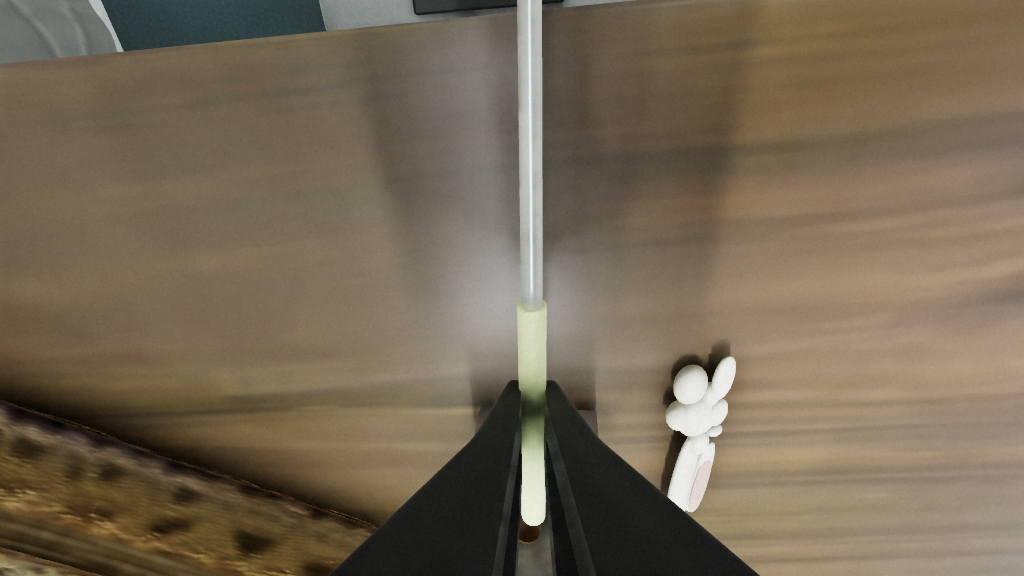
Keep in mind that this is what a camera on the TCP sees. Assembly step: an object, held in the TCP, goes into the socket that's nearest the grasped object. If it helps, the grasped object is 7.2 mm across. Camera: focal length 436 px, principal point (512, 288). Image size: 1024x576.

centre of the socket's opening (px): (527, 530)
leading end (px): (533, 517)
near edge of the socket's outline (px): (527, 542)
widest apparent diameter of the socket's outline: 26 px
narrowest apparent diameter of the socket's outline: 24 px
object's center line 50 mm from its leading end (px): (532, 403)
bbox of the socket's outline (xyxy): [515, 518, 540, 542]
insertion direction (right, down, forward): [0.03, 0.88, 0.48]
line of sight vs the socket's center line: 32°
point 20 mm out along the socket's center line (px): (526, 488)
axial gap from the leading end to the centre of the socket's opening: 6 mm
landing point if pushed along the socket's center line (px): (533, 530)

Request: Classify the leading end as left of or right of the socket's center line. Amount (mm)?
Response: right, 2 mm

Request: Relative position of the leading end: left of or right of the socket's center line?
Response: right

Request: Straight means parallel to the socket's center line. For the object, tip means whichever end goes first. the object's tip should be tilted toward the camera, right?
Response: yes

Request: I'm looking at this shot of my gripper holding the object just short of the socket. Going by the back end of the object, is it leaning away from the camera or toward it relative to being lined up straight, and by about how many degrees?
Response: Toward the camera, 4°

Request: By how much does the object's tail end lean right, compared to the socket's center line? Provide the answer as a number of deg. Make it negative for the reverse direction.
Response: 0
